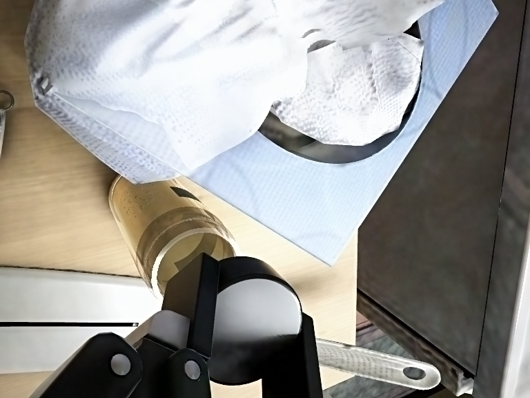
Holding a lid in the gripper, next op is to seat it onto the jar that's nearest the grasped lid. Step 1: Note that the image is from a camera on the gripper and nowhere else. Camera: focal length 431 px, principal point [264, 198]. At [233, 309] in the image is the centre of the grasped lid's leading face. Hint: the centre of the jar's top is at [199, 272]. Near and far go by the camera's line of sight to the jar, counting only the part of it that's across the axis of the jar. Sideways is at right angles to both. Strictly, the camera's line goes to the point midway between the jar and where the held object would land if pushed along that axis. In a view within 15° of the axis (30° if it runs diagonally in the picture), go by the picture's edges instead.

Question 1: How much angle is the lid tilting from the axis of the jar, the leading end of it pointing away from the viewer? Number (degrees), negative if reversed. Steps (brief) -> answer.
If it were straight, the lid would be seen about 38° from end-on
It's seen about 34° from end-on
Its rear end leans 38 - 34 = 4° toward the viewer, so its leading end points away from the viewer
Final answer: 4

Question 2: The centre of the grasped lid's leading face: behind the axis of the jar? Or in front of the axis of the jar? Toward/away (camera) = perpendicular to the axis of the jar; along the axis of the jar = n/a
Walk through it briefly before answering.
Leading end at [233, 309], jar at [199, 272]
Gap along the axis ≈ 17.3 mm
Pushed straight on, it lands at [217, 287]
Its miss has a component of 23.3 px away from the viewer
Scale that way ≈ 2.13 px/mm
Offset = 23.3 / 2.13 = 10.9 mm
Final answer: behind
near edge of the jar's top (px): [173, 237]
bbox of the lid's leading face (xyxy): [176, 255, 284, 360]
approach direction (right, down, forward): [-0.44, -0.29, 0.85]
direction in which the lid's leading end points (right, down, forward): [-0.39, -0.24, 0.89]
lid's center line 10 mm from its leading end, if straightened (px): [244, 324]
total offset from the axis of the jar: 11.1 mm
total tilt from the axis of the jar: 5°
